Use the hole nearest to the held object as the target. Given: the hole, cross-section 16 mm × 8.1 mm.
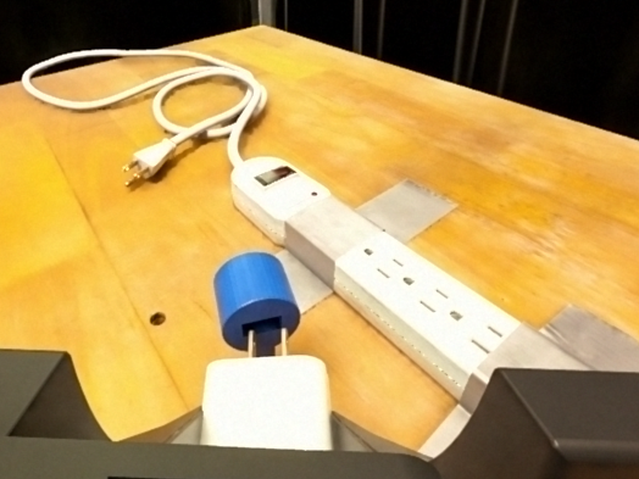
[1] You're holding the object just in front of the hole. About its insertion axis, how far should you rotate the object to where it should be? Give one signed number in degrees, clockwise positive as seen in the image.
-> +11°

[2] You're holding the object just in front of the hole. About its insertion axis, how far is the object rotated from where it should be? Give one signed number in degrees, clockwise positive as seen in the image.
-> -11°

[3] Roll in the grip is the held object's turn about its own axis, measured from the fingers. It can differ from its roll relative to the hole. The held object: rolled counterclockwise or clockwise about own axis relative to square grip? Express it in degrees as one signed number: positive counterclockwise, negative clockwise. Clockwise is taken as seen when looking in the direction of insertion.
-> 13

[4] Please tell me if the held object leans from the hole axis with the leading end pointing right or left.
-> Right

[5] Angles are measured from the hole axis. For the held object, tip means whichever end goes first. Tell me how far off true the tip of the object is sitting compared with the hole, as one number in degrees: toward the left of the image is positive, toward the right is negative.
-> -16°

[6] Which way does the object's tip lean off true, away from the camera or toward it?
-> Toward

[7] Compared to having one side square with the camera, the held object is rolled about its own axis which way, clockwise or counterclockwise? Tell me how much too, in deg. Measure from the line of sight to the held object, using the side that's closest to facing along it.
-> 12 deg counterclockwise

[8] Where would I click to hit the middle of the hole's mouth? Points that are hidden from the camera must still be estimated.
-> [262, 326]

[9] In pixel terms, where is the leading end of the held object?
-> [268, 330]

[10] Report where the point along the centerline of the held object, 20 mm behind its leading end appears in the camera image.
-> [268, 385]

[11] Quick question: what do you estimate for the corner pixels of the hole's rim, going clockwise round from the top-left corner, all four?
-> [241, 324], [281, 315], [282, 328], [242, 337]

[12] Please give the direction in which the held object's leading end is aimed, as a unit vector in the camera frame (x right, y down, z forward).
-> [0.04, -0.66, 0.75]

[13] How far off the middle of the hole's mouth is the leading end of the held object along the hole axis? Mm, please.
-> 2 mm

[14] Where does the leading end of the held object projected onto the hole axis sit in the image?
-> [263, 331]
